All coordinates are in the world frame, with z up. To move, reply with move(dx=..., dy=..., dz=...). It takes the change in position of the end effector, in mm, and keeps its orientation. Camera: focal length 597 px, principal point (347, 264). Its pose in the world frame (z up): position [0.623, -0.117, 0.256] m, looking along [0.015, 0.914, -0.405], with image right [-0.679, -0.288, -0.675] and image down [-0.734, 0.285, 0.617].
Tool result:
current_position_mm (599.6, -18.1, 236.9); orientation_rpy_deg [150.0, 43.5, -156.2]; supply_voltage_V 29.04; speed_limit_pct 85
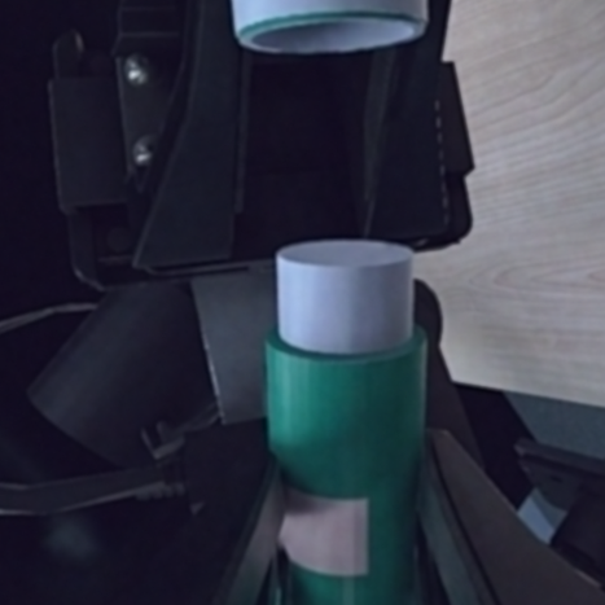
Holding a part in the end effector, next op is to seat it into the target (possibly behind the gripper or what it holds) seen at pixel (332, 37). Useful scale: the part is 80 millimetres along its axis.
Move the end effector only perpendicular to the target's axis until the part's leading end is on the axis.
move(dx=-0.5, dy=-2.8, dz=1.8)
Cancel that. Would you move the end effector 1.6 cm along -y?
move(dx=0.0, dy=-16.0, dz=0.0)
